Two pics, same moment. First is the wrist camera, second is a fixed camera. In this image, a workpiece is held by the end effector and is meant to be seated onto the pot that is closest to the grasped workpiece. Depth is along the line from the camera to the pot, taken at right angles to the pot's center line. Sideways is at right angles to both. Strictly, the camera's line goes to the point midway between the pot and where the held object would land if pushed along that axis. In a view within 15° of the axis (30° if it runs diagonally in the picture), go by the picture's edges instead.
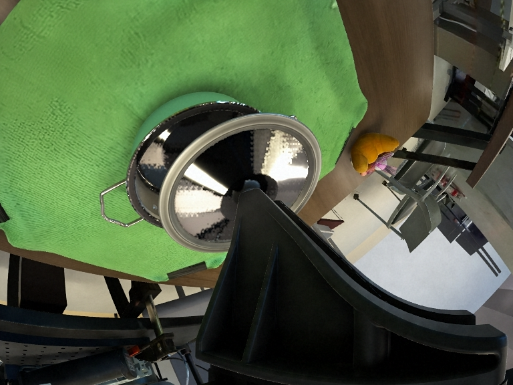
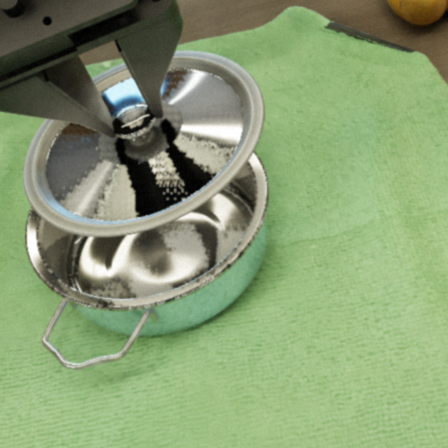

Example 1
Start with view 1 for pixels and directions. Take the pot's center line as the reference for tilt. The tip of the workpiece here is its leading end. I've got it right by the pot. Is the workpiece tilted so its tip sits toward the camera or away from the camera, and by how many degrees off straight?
Tip away from the camera, 5°
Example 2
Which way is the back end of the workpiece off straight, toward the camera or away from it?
Toward the camera, by 5°.
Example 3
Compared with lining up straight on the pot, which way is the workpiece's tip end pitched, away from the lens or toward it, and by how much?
Away from the lens, 5°
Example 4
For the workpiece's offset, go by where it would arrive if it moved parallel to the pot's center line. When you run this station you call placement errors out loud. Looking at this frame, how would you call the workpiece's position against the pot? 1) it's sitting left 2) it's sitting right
2
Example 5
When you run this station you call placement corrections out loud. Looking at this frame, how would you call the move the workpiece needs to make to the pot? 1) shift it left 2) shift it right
1
